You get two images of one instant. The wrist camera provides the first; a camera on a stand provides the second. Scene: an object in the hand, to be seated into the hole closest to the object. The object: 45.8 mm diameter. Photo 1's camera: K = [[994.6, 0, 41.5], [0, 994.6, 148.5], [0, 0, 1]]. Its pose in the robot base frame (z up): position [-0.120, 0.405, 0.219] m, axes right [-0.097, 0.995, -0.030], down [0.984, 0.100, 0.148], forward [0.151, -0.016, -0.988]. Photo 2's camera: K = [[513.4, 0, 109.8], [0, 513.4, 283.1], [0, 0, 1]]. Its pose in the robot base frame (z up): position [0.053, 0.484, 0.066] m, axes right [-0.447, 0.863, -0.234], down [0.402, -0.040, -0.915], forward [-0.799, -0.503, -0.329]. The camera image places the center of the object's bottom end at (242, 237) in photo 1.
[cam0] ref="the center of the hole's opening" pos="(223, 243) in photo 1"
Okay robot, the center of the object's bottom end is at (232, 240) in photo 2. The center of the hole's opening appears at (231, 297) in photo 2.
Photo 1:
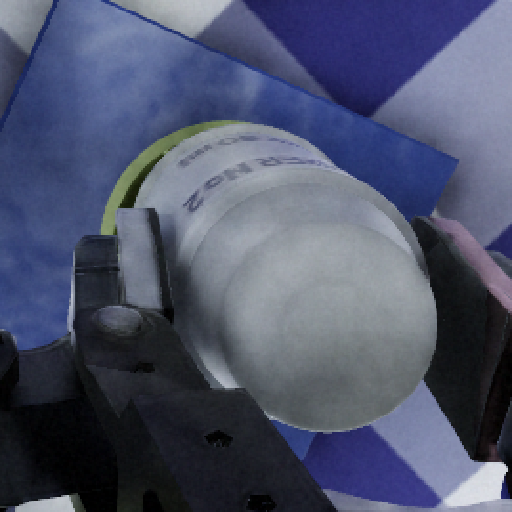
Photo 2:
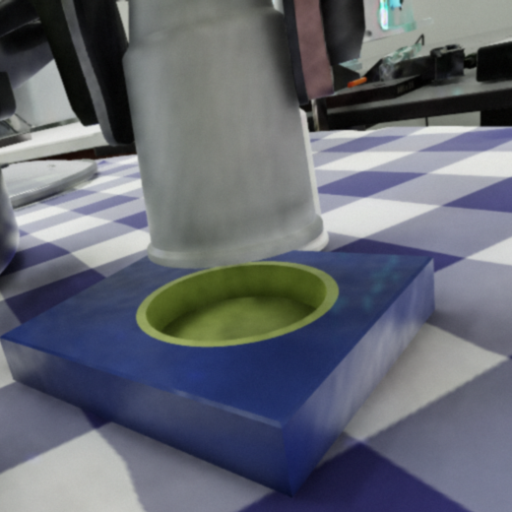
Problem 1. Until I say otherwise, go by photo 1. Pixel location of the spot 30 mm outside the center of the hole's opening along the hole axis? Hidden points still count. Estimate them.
(247, 282)

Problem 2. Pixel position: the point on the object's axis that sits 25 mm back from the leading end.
(266, 262)

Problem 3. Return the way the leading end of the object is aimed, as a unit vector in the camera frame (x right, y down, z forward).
[0.03, -0.09, 1.00]

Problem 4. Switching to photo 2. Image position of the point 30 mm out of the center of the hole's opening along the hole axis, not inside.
(213, 190)

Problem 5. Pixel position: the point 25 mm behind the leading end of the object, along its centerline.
(217, 147)

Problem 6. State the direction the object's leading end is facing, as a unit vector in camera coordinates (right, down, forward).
[0.21, 0.94, 0.28]

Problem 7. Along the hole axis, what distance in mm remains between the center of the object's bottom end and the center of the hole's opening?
14.5 mm

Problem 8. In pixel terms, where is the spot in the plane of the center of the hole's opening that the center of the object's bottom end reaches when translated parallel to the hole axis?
(240, 290)

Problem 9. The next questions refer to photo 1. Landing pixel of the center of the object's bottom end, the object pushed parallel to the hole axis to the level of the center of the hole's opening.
(231, 221)

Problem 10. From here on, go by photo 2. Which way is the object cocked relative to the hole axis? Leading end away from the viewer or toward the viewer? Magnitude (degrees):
3.4 degrees toward

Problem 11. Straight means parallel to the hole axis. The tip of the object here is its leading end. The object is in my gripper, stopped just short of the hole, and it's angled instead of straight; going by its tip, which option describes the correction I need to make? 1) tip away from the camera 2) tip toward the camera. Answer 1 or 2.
1

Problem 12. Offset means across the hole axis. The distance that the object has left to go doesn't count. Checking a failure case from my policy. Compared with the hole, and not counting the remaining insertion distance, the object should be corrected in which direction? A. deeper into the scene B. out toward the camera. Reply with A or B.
B

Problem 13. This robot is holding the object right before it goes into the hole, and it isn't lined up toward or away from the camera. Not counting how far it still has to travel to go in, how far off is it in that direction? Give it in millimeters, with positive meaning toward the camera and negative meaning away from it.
-4.4 mm
